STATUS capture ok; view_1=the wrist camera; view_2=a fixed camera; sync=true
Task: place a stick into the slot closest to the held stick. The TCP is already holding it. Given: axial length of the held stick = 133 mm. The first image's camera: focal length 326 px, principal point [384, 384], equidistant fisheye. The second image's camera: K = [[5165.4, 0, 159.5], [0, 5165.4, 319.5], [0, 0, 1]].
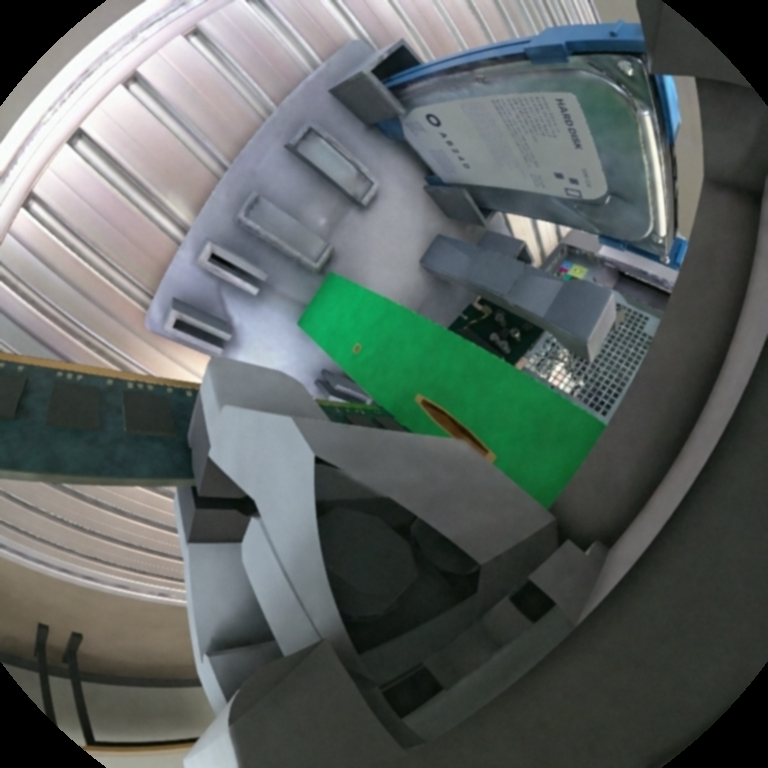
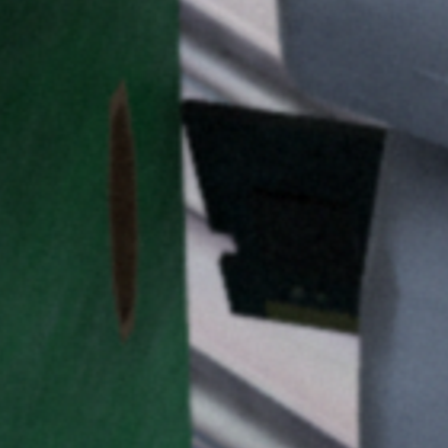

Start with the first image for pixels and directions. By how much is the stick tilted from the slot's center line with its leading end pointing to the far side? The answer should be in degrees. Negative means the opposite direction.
6.3
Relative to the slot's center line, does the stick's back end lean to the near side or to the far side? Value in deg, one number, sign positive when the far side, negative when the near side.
-6.3
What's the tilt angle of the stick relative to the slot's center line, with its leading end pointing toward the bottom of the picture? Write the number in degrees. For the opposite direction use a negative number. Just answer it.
-10.1
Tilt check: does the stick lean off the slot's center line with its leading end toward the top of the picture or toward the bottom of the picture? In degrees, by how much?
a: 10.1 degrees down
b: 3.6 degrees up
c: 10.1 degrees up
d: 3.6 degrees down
c
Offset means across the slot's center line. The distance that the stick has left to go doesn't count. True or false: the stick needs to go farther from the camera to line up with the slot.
False
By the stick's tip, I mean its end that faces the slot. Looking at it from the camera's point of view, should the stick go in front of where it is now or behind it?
front
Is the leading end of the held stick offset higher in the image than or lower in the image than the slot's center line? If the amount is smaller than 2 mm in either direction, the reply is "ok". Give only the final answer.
Lower
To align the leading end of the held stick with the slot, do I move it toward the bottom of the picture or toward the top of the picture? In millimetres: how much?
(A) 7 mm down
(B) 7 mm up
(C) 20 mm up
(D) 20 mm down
B
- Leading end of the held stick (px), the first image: [409, 431]
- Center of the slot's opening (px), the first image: [451, 425]
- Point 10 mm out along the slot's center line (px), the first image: [436, 418]
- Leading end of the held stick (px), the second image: [207, 208]
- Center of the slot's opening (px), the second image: [123, 216]
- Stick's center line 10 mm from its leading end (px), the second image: [311, 226]
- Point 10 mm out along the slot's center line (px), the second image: [225, 256]
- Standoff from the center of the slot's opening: 3 mm
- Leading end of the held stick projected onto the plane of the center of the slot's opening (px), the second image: [177, 197]
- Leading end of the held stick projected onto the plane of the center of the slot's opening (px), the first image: [414, 433]
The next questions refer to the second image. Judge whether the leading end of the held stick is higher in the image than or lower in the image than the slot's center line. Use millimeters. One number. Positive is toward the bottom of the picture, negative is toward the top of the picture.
-3
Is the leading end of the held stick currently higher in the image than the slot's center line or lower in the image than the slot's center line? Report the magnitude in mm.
Higher, 3 mm
